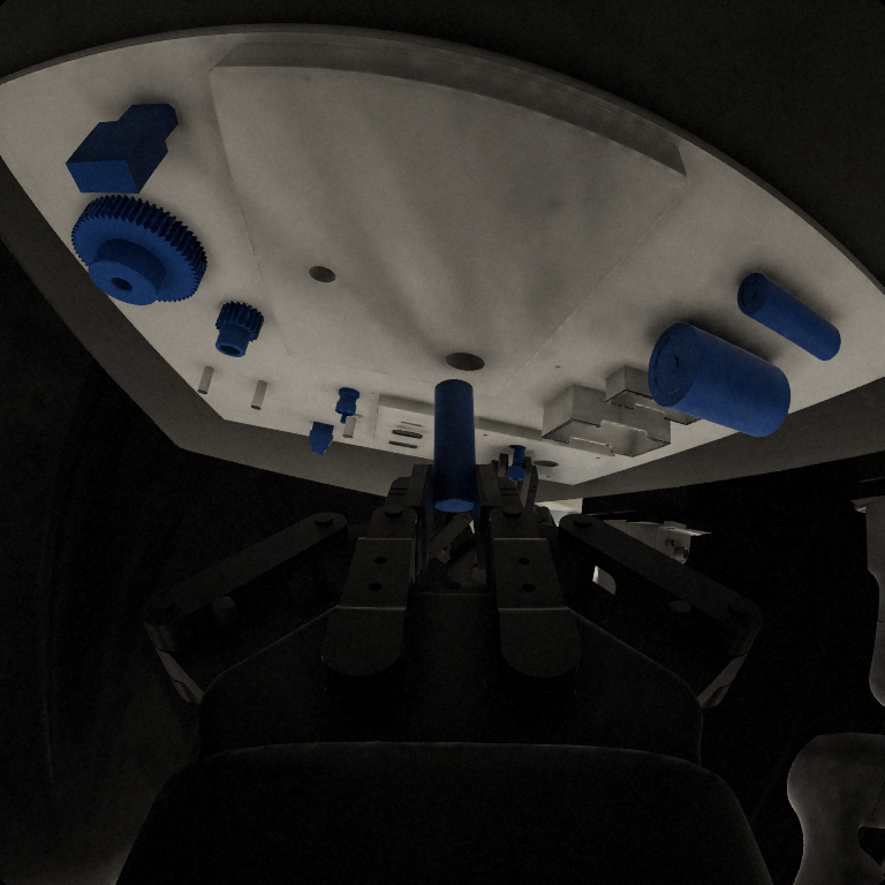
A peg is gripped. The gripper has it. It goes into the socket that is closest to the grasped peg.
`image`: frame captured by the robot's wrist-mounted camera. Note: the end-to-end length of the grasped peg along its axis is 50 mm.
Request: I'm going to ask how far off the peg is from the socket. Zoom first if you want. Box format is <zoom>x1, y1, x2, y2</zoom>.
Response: <zoom>350, 320, 580, 550</zoom>
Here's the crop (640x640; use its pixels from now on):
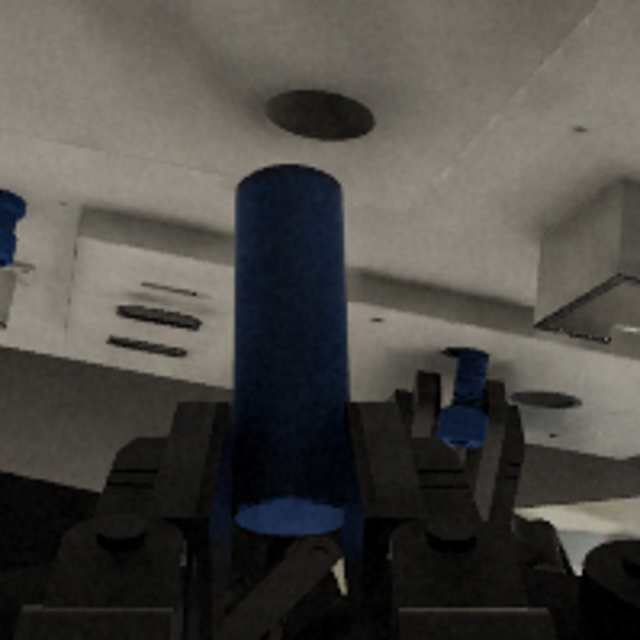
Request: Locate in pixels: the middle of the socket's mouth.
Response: (319, 117)
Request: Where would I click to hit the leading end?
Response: (289, 191)
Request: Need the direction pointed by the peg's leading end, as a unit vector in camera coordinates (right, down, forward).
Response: [0.01, -0.91, 0.42]
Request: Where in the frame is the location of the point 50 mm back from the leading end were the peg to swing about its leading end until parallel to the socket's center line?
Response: (239, 526)
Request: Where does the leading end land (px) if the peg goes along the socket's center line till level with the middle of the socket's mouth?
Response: (300, 114)
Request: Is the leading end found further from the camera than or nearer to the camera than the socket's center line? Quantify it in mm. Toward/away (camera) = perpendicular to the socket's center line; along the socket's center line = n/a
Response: further, 0.2 mm
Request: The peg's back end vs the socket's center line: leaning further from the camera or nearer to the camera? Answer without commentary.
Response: nearer
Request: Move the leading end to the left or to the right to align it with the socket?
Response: right
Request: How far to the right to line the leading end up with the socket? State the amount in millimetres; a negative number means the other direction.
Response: 3.0
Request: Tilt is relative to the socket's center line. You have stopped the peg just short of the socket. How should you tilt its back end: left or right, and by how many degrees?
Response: Left, 8°
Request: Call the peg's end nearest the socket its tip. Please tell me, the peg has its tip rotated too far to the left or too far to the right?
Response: Too far to the left.
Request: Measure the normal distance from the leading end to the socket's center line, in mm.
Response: 3.0 mm
